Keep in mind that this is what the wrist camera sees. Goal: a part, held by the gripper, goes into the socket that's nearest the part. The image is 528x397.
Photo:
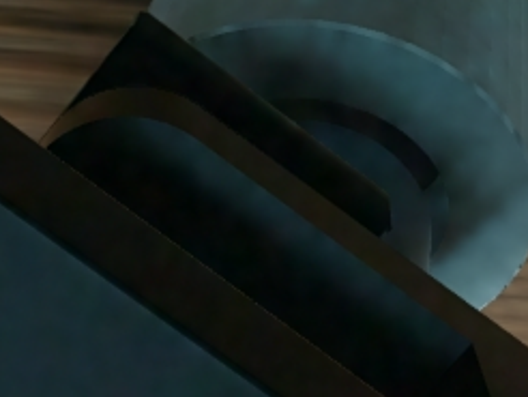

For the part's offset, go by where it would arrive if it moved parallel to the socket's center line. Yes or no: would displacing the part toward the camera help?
No
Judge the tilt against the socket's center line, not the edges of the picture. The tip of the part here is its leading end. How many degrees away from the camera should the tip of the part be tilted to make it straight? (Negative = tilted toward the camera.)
-11°
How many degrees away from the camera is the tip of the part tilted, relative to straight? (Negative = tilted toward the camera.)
11°
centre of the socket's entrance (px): (311, 204)
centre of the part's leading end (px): (306, 228)
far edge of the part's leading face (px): (288, 324)
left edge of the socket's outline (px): (178, 178)
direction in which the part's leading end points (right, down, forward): [0.13, -0.46, 0.88]
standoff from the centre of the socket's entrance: 6.3 mm
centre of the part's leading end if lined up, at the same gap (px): (305, 237)
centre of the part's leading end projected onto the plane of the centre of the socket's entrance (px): (313, 195)
